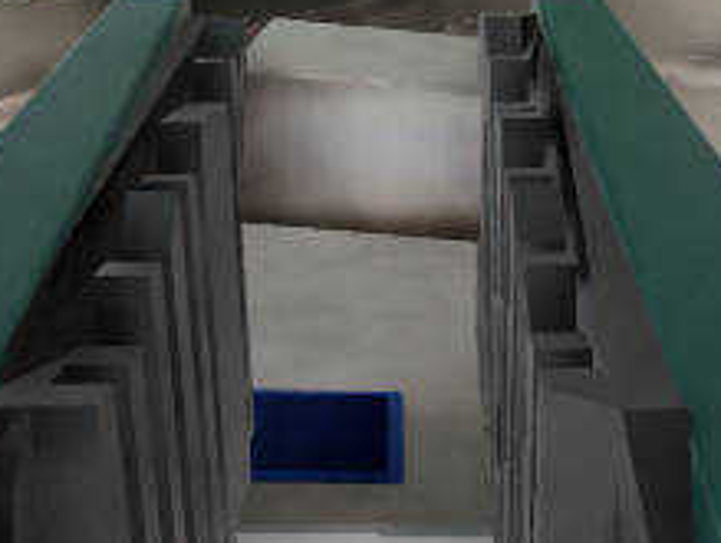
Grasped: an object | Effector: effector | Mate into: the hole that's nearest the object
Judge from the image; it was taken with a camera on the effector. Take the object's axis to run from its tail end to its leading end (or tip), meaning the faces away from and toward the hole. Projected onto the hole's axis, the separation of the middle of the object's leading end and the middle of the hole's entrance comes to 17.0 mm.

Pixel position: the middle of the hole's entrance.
(244, 432)

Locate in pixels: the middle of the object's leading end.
(374, 199)

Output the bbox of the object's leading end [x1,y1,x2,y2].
[215, 156, 519, 247]

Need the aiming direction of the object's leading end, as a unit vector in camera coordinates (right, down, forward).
[-0.03, 0.93, 0.36]

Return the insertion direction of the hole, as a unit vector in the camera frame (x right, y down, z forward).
[-0.04, 0.97, 0.22]

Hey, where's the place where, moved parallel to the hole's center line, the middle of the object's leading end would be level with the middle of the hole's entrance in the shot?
(368, 437)

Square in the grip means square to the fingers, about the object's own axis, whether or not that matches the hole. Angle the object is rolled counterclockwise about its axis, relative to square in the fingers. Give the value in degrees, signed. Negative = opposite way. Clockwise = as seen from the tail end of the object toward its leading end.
-9.6

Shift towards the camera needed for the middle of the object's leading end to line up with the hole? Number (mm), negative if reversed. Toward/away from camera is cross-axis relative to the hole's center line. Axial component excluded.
-1.1

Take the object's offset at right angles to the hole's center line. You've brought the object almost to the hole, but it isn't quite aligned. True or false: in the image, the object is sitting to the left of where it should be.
False

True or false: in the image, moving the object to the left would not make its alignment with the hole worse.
True

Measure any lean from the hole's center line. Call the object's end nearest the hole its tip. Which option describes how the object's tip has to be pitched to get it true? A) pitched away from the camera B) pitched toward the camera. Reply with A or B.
B

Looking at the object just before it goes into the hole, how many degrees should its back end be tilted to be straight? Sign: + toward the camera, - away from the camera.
-8.1°

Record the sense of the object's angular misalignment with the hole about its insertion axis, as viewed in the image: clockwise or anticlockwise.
clockwise

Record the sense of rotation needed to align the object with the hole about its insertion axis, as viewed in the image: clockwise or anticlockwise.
anticlockwise

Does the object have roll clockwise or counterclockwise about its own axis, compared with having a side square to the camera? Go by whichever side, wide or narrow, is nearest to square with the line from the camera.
clockwise

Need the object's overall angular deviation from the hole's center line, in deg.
8.2
